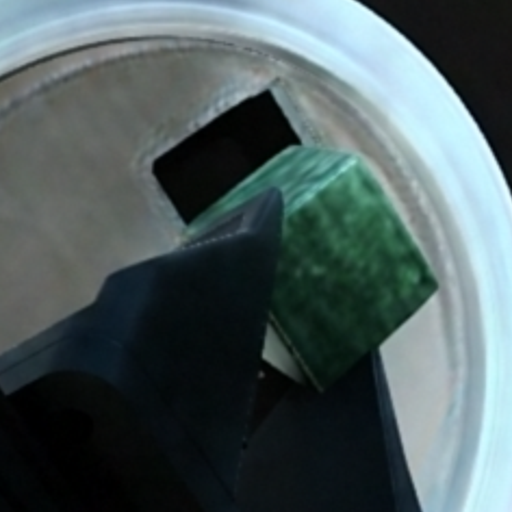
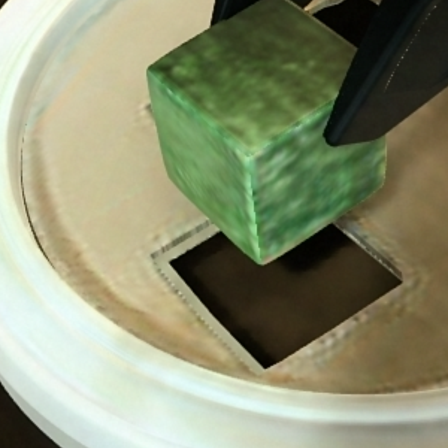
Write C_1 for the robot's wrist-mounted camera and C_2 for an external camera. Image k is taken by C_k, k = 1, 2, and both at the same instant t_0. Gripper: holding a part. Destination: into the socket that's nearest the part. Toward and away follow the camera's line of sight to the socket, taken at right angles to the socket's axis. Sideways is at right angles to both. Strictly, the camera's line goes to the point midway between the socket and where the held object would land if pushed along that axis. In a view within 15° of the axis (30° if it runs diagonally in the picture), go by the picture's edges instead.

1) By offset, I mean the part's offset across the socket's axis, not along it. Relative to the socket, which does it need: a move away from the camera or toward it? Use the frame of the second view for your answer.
toward

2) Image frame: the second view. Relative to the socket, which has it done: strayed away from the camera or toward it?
away

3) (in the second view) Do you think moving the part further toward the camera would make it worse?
No

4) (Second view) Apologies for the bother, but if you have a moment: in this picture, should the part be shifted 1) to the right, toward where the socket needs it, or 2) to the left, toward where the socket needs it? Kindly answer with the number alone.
2

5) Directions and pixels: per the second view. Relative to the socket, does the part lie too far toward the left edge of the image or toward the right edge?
It lies too far toward the right edge.

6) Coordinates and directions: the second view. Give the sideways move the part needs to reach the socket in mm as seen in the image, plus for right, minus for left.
-2.0 mm
